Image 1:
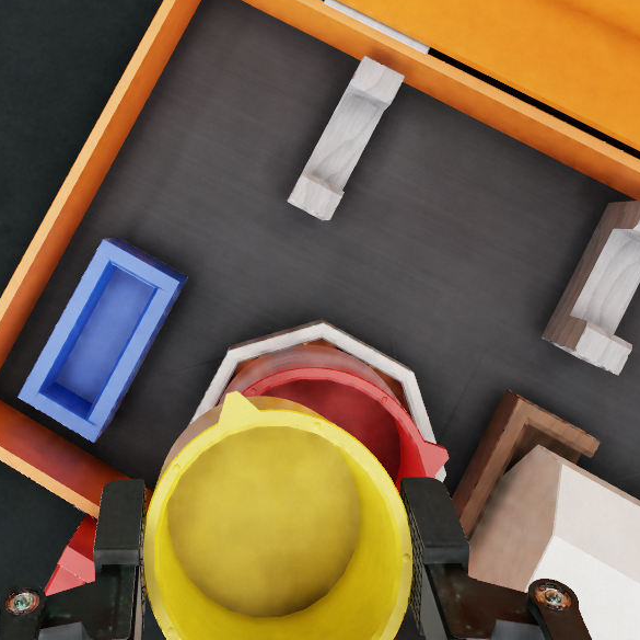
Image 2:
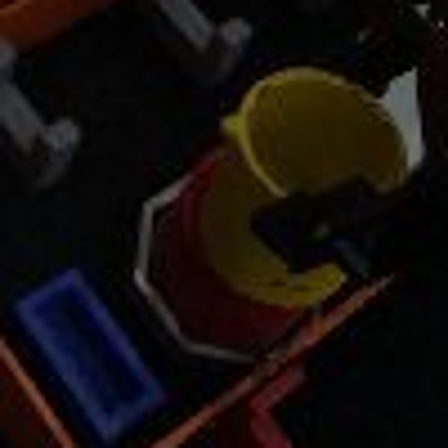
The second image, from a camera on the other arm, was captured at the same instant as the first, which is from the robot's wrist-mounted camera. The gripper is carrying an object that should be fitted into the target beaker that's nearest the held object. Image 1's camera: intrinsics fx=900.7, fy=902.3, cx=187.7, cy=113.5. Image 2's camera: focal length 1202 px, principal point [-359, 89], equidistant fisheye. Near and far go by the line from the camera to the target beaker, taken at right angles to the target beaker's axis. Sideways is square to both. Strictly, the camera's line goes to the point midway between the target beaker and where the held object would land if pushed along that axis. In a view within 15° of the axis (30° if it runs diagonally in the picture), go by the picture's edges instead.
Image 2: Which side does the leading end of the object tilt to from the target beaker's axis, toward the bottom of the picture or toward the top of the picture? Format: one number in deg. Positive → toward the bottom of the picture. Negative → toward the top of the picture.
8

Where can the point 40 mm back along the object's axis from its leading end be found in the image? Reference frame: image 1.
[276, 548]

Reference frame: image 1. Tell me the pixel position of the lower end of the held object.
[262, 508]

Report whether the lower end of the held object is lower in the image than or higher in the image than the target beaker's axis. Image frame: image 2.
Lower

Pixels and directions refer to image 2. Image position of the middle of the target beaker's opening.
[269, 221]

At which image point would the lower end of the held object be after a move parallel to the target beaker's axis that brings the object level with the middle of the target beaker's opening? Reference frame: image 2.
[258, 255]

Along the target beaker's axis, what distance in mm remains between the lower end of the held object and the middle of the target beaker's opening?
14.7 mm

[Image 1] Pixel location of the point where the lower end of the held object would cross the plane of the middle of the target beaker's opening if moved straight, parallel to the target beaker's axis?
[263, 489]

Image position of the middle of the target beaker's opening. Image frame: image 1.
[316, 488]

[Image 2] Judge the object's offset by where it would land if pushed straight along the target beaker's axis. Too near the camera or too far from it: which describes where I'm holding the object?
Too near the camera.

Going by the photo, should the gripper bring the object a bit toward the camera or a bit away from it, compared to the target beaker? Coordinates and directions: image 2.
A bit away from the camera, 11.9 mm.

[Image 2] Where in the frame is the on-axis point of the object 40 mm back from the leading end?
[321, 147]

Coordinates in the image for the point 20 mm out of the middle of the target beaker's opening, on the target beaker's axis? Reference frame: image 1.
[320, 515]

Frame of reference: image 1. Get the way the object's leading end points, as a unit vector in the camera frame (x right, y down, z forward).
[0.02, 0.25, 0.97]

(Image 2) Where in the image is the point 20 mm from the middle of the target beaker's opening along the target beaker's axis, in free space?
[295, 189]

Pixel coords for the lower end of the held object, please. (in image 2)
[277, 233]
